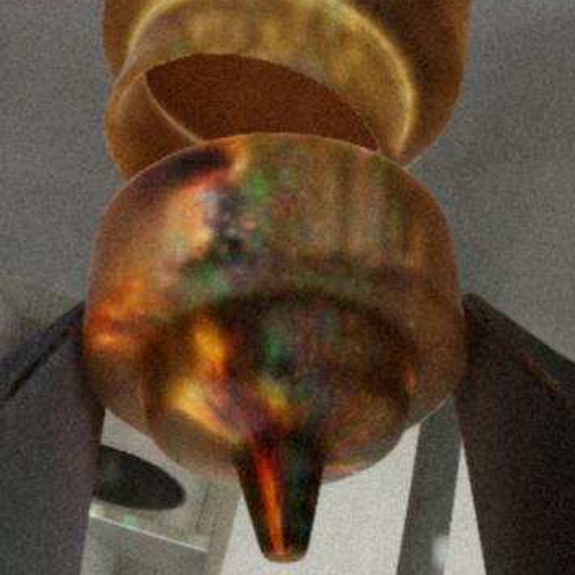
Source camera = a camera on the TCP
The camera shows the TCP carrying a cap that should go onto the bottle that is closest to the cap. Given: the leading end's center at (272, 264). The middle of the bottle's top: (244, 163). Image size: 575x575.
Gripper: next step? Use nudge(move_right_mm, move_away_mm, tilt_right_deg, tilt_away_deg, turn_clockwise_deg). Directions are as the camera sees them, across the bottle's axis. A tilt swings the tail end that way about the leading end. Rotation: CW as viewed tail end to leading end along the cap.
nudge(-9.1, -0.4, -12, 6, 0)

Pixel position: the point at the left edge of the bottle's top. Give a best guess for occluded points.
(101, 121)

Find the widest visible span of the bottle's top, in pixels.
298

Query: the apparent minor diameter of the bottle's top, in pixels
194

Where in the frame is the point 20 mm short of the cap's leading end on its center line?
(274, 368)

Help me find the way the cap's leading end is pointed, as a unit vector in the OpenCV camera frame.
[-0.02, -0.69, 0.72]

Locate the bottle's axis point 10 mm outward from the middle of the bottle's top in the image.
(230, 208)

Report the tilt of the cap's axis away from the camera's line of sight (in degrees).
50

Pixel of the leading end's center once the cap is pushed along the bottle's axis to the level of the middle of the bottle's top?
(295, 180)

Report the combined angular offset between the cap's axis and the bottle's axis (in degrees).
14
